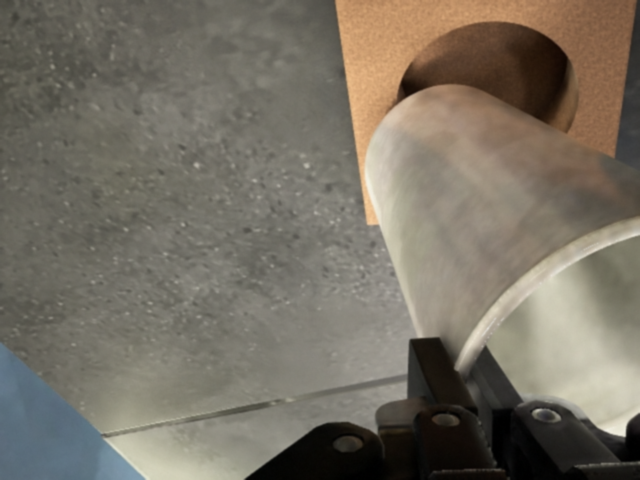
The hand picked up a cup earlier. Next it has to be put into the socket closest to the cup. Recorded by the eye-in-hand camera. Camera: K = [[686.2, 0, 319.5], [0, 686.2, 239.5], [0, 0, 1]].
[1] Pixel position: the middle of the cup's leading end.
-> (440, 160)
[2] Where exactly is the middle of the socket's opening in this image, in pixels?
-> (485, 106)
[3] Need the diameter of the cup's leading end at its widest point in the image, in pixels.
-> 158
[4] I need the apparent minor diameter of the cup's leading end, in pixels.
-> 136
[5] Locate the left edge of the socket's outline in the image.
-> (396, 113)
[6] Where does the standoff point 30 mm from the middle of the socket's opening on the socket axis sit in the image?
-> (488, 146)
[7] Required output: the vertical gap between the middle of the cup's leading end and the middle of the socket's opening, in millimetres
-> 15.8
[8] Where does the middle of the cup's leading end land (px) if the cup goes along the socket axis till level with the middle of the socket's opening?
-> (440, 139)
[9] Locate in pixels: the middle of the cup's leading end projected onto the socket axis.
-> (487, 126)
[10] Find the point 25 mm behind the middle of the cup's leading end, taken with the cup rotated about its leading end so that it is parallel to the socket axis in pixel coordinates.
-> (439, 196)
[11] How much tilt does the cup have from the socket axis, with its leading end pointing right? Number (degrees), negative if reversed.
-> -18
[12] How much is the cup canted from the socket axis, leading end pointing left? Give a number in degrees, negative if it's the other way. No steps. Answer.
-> +18
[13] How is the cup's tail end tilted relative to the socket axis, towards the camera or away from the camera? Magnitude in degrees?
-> 11 degrees towards
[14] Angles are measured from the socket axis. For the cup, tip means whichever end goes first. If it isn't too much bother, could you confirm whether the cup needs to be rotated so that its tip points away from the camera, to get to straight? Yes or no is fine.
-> No
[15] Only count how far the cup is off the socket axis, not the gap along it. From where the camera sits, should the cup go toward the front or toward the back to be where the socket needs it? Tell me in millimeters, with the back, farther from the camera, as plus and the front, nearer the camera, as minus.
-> -14.6 mm
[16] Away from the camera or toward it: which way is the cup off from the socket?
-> away
